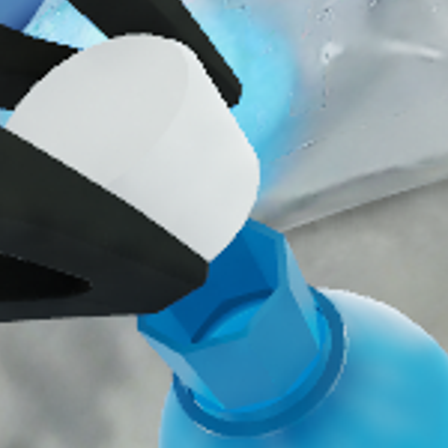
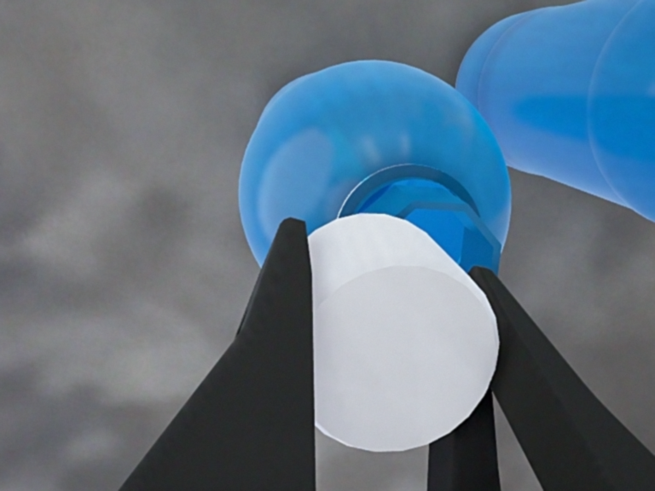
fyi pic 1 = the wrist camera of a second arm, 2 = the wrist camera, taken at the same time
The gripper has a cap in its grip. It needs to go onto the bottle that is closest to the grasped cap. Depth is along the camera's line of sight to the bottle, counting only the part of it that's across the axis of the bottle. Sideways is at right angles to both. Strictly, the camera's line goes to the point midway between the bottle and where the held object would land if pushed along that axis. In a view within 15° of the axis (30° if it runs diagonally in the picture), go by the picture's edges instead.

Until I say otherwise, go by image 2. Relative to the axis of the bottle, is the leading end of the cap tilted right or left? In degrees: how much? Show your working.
Leading end at x=365, y=300
20 mm back along its center line: x=391, y=350
If it were straight, that would be at x=382, y=340
The difference has a component of 9.1 px right
At about 6.9 px/mm, that's 9.1 / 6.9 = 1.3 mm
Its back end leans asin(1.3 / 20) = 4° that way, so its leading end points left
So: left, 4 degrees
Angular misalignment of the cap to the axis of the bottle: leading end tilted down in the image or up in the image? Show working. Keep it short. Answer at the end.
Leading end at x=365, y=300
20 mm back along its center line: x=391, y=350
If it were straight, that would be at x=382, y=340
The difference has a component of 9.6 px down in the image
At about 6.59 px/mm, that's 9.6 / 6.59 = 1.5 mm
Its back end leans asin(1.5 / 20) = 4° that way, so its leading end points up in the image
So: up
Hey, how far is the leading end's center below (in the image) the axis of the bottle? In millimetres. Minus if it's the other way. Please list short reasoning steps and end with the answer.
Leading end at x=365, y=300, bottle at x=433, y=267
Gap along the axis ≈ 6.5 mm
Pushed straight on, it lands at x=361, y=290
Its miss has a component of 21.9 px down in the image
Scale that way ≈ 5.41 px/mm
Offset = 21.9 / 5.41 = 4.0 mm
So: 4.0
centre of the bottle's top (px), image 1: x=210, y=280
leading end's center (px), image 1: x=162, y=203
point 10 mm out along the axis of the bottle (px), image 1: x=187, y=244
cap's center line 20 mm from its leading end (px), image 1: x=100, y=131
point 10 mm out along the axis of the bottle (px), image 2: x=446, y=281
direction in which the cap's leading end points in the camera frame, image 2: [-0.14, -0.28, 0.95]
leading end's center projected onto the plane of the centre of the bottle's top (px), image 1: x=177, y=226
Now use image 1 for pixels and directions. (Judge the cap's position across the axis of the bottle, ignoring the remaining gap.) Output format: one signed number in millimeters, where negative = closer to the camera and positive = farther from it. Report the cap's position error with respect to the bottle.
13.6
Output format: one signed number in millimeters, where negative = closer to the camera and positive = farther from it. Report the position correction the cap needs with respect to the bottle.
-13.6
